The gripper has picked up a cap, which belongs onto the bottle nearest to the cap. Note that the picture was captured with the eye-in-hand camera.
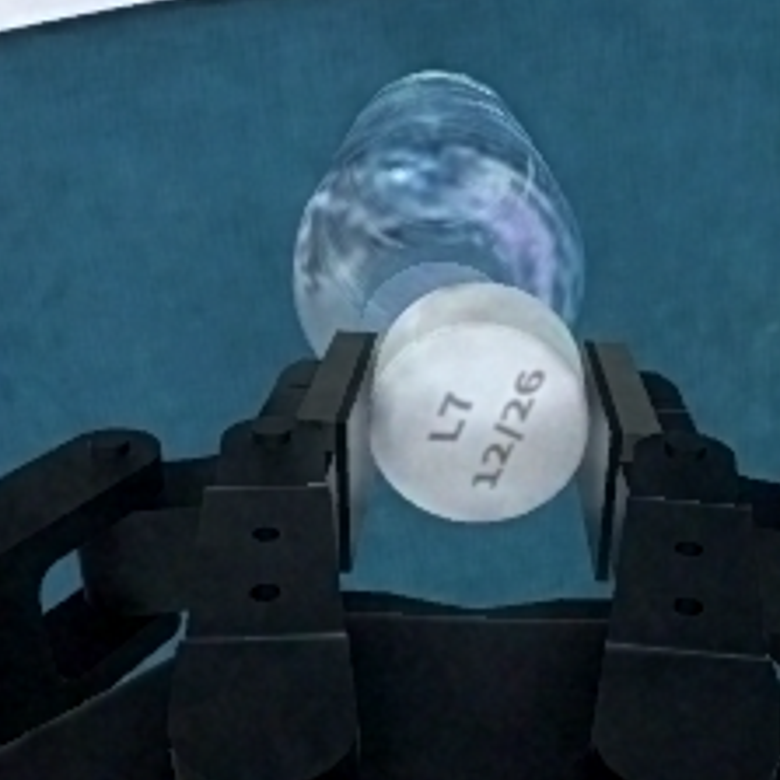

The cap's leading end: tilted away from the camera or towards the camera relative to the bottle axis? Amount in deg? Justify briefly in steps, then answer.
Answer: Leading end at (479, 379)
10 mm back along its center line: (478, 406)
If it were straight, that would be at (482, 403)
The difference has a component of 2.1 px away from the camera
At about 6.25 px/mm, that's 2.1 / 6.25 = 0.3 mm
Its back end leans asin(0.3 / 10) = 2° that way, so its leading end points towards the camera
Answer: 2 degrees towards
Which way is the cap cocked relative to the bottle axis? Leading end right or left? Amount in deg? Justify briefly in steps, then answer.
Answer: Leading end at (479, 379)
10 mm back along its center line: (478, 406)
If it were straight, that would be at (482, 403)
The difference has a component of 4.1 px left
At about 6.81 px/mm, that's 4.1 / 6.81 = 0.6 mm
Its back end leans asin(0.6 / 10) = 3° that way, so its leading end points right
Answer: 3 degrees right
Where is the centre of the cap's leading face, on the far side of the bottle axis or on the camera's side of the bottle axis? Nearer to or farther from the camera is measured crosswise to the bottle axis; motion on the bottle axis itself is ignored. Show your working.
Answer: Leading end at (479, 379), bottle at (440, 341)
Gap along the axis ≈ 5.0 mm
Pushed straight on, it lands at (477, 367)
Its miss has a component of 30.1 px away from the camera
Scale that way ≈ 5.87 px/mm
Offset = 30.1 / 5.87 = 5.1 mm
Answer: far side
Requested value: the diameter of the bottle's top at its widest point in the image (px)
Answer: 164
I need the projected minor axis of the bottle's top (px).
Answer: 152
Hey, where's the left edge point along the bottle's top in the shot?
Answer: (358, 349)
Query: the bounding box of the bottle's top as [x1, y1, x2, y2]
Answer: [359, 263, 520, 415]
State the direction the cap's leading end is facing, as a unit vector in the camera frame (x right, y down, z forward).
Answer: [-0.03, -0.31, 0.95]
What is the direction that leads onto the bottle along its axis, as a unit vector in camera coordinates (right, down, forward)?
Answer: [-0.09, -0.28, 0.96]
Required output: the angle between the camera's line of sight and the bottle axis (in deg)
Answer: 19
